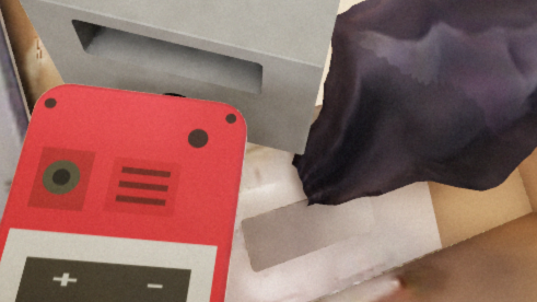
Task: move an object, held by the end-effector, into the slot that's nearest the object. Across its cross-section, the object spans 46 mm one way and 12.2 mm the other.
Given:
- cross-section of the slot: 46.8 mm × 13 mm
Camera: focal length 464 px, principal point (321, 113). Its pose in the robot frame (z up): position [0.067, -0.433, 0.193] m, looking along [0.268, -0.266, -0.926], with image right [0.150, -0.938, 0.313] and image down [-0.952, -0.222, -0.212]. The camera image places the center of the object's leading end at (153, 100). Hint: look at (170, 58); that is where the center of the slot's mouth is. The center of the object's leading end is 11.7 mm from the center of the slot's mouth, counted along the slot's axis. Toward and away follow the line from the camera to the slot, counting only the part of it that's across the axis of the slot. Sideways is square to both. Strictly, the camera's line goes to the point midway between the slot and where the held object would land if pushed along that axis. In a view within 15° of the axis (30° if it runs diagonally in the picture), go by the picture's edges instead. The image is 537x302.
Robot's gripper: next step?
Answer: Tilt the object's tail end 13° left and 11° closer to the camera, pivoting on its leading end. Twist it 3° counterclockwise, as seen from its tail end. Shift the object 1 mm left and 2 mm closer to the camera. Then push it straight in.
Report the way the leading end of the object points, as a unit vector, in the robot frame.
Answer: [1.00, 0.05, -0.07]
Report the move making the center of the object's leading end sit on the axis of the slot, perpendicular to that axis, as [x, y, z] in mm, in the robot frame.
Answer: [0.5, 0.3, 1.6]
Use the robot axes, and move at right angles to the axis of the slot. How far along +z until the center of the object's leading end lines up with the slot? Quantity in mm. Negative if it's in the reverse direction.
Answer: 2
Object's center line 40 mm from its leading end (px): (116, 278)
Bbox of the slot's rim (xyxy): [69, 18, 263, 95]
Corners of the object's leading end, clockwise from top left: (53, 79), (238, 102), (239, 118), (72, 97)
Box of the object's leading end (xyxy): [53, 79, 239, 118]
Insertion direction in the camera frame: [0.18, -0.81, 0.55]
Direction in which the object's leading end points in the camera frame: [0.08, -0.95, 0.32]
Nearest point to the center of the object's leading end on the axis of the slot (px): (152, 96)
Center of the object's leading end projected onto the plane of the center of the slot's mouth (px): (171, 62)
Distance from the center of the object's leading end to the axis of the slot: 2 mm
